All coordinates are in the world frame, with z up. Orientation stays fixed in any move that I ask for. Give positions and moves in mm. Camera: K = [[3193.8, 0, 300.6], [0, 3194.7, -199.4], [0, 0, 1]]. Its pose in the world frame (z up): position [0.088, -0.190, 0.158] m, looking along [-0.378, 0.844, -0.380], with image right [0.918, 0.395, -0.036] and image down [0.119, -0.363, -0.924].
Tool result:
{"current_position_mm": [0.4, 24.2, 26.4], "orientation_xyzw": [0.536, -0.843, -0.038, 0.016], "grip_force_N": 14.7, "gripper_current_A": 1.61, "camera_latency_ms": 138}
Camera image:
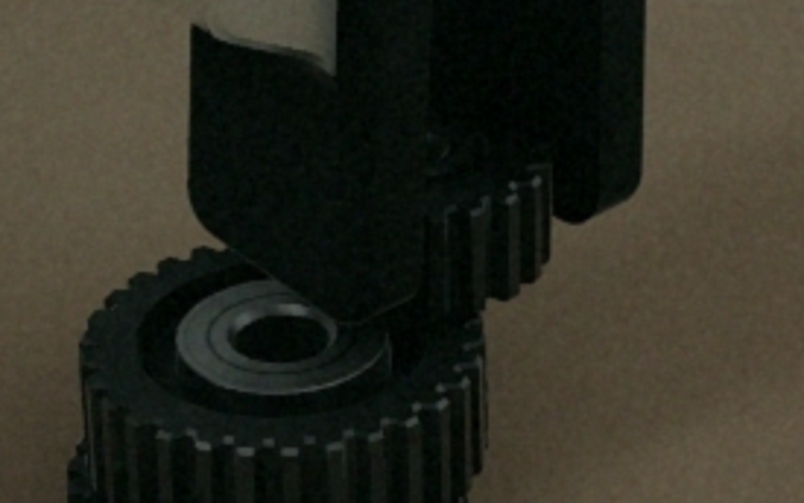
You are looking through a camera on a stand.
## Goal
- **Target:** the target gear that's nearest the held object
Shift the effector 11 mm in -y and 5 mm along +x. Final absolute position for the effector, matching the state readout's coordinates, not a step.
[5.4, 13.2, 26.4]

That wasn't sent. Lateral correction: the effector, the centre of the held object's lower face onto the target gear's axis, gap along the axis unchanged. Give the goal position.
[-5.5, 9.4, 26.4]
